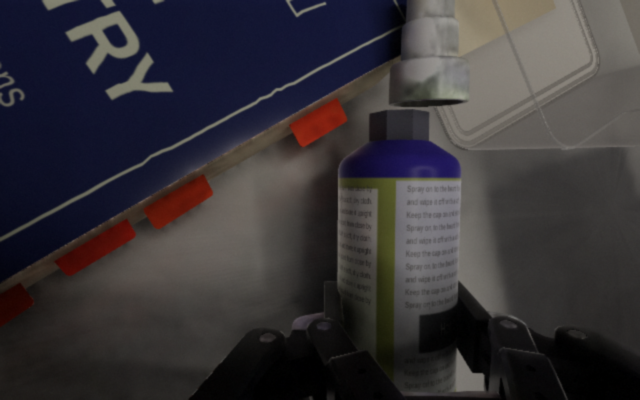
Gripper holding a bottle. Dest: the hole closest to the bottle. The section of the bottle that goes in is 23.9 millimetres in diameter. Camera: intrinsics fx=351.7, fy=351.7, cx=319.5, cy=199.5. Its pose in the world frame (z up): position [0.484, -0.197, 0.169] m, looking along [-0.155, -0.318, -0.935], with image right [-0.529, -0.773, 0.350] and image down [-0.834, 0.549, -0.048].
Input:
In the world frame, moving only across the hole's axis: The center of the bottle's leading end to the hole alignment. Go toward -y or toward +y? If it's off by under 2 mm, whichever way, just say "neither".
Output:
-y

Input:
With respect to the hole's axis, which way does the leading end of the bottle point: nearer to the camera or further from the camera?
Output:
further

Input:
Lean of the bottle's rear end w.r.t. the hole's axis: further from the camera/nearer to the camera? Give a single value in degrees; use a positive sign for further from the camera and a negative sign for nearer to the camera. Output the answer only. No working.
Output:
-6

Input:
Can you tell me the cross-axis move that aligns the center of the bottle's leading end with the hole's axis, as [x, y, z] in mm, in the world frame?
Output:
[-5.4, -6.6, 7.9]

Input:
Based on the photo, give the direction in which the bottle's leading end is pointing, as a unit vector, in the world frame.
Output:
[0.84, -0.53, 0.11]

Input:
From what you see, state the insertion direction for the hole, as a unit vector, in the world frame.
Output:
[0.86, -0.47, 0.19]

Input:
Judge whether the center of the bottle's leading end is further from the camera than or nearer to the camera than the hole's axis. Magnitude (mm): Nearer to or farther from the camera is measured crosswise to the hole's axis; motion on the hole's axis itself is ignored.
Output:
Hard to tell from this view: somewhere between 8 mm nearer and 8 mm further. A closer look or another angle would help.
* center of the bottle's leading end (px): (398, 114)
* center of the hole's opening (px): (427, 103)
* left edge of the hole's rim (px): (393, 105)
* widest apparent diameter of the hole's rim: 70 px
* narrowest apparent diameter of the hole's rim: 6 px
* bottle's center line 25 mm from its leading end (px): (397, 174)
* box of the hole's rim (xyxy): [393, 99, 463, 106]
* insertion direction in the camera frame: [-0.02, -0.99, -0.17]
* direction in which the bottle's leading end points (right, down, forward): [0.00, -1.00, -0.06]
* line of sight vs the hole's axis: 85°
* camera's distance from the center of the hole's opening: 15.4 cm
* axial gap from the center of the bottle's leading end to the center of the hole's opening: 4 mm
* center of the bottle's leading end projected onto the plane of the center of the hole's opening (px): (398, 105)
